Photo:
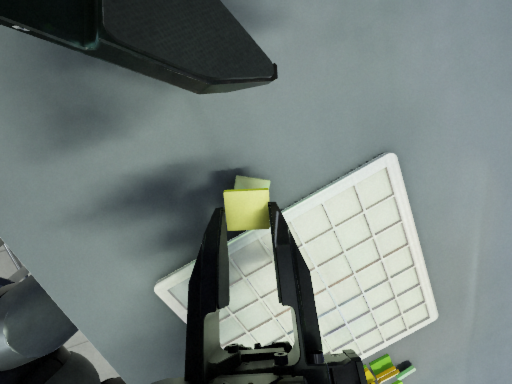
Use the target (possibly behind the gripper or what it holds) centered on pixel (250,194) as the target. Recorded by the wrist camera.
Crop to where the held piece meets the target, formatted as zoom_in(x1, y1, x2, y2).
zoom_in(200, 140, 300, 240)
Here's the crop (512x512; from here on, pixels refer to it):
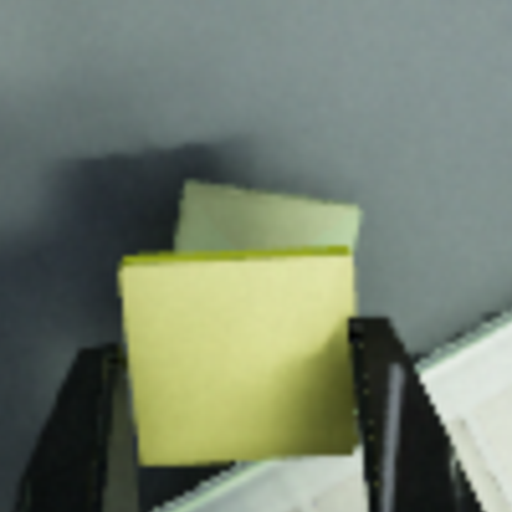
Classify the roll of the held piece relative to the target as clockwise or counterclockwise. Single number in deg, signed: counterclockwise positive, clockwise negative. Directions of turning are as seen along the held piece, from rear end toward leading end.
13
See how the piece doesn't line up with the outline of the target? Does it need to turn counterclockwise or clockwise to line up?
clockwise
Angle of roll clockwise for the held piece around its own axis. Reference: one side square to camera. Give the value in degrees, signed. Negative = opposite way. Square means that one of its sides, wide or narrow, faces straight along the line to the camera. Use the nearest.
-5
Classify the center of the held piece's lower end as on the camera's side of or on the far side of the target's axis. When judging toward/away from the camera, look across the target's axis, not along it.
Camera's side
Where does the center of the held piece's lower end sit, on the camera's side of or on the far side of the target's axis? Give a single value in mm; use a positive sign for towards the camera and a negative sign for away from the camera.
4.4
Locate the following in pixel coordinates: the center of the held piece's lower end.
(243, 352)
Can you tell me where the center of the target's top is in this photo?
(260, 281)
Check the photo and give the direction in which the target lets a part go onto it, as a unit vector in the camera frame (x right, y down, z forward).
[-0.16, -0.32, 0.94]
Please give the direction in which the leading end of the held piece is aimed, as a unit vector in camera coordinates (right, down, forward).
[-0.02, -0.38, 0.92]
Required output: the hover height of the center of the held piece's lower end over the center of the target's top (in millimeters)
32.5 mm
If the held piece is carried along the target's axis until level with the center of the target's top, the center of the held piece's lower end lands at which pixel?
(217, 267)
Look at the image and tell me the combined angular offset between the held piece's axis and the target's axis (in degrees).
9°
